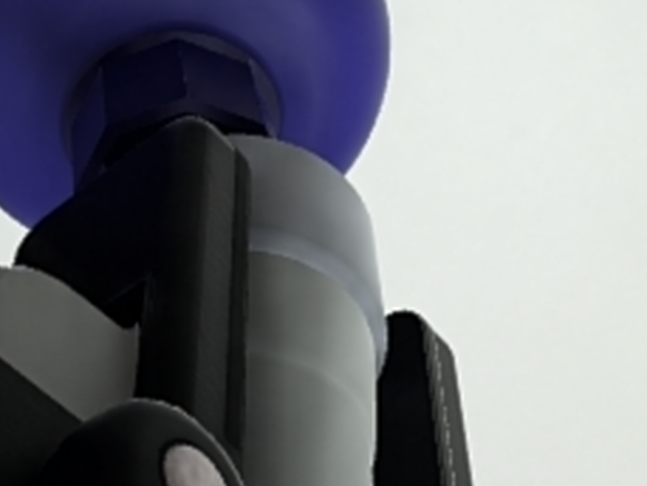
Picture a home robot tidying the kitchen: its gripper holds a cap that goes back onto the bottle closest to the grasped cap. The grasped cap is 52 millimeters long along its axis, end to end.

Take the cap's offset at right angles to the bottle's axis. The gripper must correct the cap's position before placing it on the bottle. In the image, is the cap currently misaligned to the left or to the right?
To the right

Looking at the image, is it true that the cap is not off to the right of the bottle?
No

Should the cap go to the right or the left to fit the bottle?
It should go to the left.

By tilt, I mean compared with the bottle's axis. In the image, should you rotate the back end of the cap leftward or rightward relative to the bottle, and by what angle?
Rightward, 7°

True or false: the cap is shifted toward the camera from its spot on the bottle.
False
